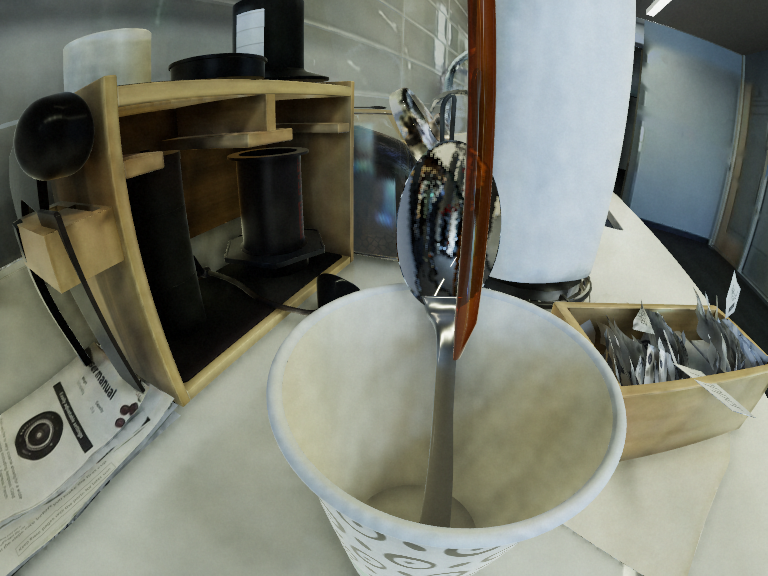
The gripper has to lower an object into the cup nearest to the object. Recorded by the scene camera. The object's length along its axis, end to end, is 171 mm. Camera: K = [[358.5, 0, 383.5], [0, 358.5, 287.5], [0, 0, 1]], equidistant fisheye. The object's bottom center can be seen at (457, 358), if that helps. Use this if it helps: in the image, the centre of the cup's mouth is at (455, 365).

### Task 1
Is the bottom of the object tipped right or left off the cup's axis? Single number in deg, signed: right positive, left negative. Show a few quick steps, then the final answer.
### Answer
Bottom at (457, 358)
50 mm back along its center line: (475, 135)
If it were straight, that would be at (489, 136)
The difference has a component of 14.3 px left
At about 5.38 px/mm, that's 14.3 / 5.38 = 2.7 mm
Its back end leans asin(2.7 / 50) = 3° that way, so its bottom points right
Final answer: 3
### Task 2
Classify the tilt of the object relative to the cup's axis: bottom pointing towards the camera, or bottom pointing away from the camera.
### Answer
towards
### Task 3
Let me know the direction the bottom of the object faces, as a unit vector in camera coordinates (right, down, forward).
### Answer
[0.00, 0.91, 0.42]
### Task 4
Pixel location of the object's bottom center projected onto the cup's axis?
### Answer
(457, 359)
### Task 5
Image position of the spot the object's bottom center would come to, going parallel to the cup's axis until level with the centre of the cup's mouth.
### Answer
(456, 364)
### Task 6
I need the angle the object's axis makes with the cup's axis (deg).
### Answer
4 deg
